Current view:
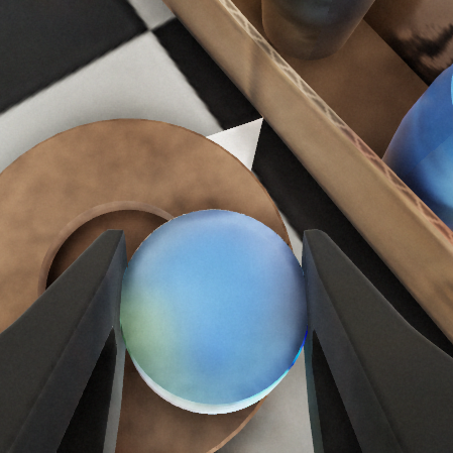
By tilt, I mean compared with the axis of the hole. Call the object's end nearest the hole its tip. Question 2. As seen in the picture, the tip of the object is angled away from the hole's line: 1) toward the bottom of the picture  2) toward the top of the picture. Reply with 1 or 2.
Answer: 1

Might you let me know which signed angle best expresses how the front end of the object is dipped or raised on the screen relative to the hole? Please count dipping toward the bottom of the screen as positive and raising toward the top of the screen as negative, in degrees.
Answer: +6°

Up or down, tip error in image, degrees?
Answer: Down 6°

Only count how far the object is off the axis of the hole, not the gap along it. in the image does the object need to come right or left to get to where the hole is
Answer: left

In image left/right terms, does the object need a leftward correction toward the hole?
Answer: Yes

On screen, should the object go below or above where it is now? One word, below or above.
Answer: above

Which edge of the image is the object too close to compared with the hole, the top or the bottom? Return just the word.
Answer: bottom
